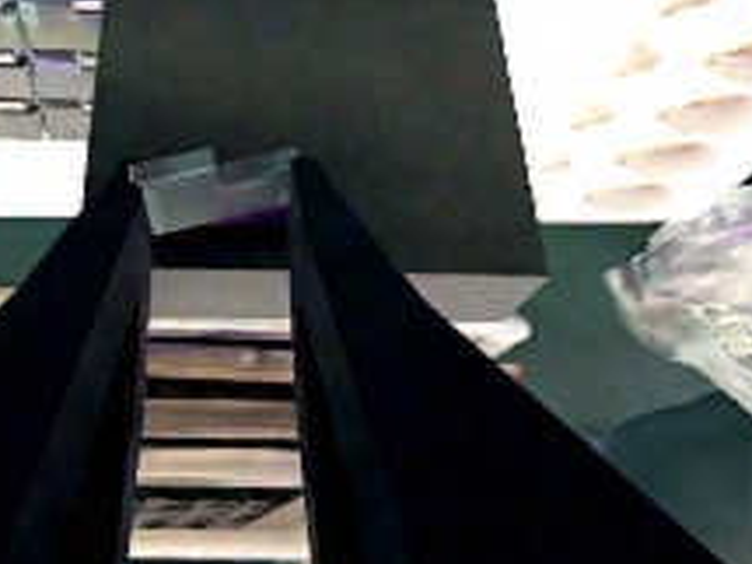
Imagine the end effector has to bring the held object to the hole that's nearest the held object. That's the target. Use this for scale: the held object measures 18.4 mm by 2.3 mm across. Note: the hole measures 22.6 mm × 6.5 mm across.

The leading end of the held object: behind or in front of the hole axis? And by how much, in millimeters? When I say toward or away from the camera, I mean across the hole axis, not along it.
2.8 mm in front
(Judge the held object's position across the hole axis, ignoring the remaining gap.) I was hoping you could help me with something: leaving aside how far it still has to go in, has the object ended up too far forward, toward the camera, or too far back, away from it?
forward
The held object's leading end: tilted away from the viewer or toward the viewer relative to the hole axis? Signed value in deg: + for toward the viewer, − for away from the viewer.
-4
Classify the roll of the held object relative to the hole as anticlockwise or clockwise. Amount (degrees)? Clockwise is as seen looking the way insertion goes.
13 degrees anticlockwise
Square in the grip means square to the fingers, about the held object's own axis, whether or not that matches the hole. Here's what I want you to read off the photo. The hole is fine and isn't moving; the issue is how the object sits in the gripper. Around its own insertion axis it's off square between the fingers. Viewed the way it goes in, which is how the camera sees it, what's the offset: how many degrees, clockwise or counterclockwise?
12 degrees counterclockwise
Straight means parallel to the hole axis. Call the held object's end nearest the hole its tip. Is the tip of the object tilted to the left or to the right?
The tip is tilted to the right.
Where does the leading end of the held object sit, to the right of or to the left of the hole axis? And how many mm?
1.7 mm left
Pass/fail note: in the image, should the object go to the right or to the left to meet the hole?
To the right
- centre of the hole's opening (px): (231, 221)
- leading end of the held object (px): (220, 210)
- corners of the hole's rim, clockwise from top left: (148, 194), (315, 198), (317, 248), (145, 244)
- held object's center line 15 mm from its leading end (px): (218, 172)
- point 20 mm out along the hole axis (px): (241, 164)
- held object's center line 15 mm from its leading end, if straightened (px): (226, 164)
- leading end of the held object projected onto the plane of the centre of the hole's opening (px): (216, 240)
